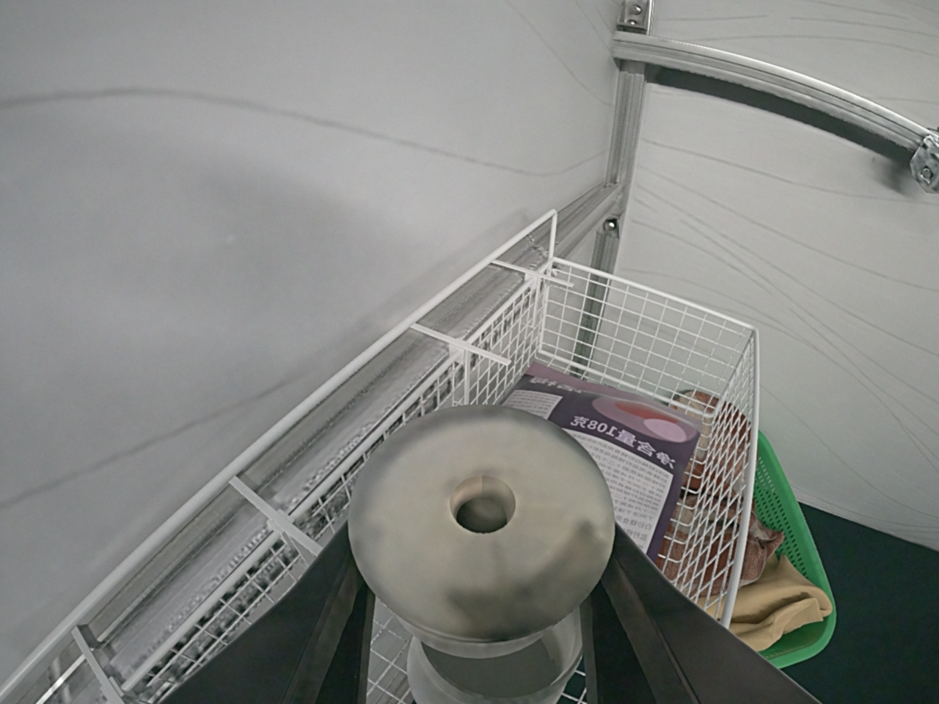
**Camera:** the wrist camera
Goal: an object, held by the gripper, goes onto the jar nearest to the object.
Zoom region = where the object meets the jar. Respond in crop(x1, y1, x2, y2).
crop(300, 364, 640, 704)
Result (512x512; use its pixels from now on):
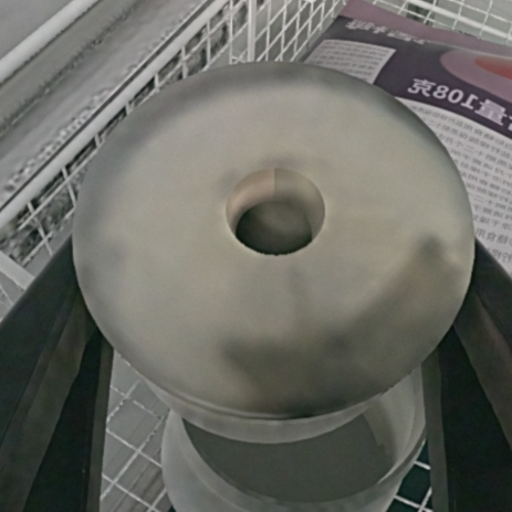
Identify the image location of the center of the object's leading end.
x=269, y=299
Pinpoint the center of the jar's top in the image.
x=308, y=385
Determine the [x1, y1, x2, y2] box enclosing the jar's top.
[177, 274, 436, 508]
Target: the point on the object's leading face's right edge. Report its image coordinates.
x=415, y=318
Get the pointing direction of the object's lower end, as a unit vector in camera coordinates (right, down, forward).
[0.00, 0.71, 0.70]
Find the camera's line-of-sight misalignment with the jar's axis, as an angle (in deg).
17°
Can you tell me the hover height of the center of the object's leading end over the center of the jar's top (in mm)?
12.7 mm
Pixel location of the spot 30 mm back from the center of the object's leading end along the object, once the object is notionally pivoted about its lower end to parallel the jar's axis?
x=276, y=208
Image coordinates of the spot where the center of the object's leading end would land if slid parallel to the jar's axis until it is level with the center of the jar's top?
x=266, y=326
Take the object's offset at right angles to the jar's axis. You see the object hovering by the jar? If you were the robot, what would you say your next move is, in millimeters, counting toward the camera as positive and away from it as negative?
+10.4 mm
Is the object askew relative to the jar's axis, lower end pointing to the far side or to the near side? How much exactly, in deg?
Far side, 6°
